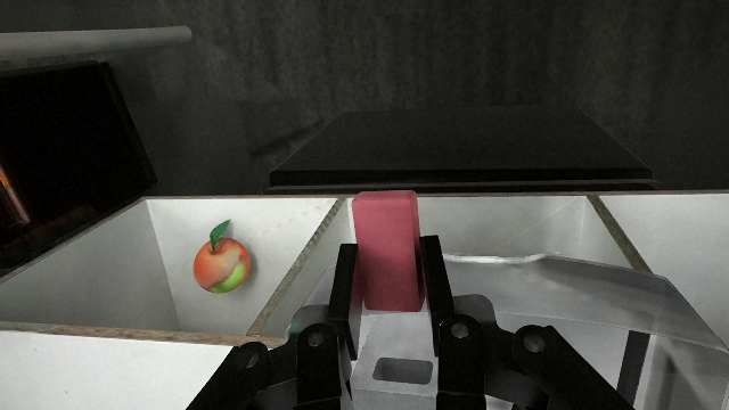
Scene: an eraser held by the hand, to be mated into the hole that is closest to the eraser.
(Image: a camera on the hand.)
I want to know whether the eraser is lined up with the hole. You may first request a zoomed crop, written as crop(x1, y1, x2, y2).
crop(210, 40, 580, 410)
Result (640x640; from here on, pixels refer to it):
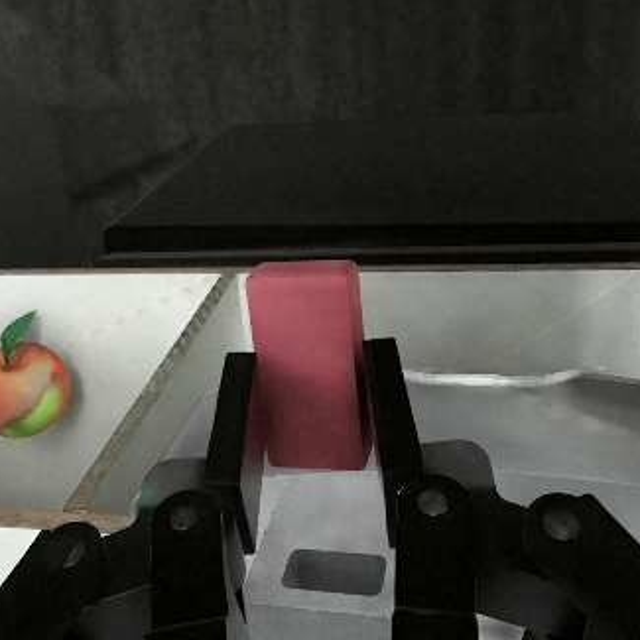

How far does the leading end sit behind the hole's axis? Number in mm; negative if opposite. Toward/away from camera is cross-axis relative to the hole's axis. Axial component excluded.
-6.6

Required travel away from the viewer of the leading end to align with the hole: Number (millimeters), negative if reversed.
6.6

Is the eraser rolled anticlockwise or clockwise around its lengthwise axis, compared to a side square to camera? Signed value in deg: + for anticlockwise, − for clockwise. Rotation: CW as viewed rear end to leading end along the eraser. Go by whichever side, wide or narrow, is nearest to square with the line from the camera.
-15.9

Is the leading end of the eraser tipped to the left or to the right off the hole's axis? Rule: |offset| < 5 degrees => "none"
none

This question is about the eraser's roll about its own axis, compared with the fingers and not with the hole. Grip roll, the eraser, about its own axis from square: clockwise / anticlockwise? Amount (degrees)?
clockwise, 12.1 degrees

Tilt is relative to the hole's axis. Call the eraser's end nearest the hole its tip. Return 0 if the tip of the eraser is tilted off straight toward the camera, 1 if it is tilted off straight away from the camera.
0

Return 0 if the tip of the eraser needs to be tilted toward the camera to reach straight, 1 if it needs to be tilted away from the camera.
1

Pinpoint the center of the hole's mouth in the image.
[334, 571]

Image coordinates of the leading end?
[321, 458]

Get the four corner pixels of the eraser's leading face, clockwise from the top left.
[281, 444], [374, 447], [365, 474], [267, 470]

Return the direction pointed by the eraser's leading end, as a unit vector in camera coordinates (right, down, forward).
[0.12, 0.95, 0.29]

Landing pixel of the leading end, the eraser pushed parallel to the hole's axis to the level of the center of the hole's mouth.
[335, 590]
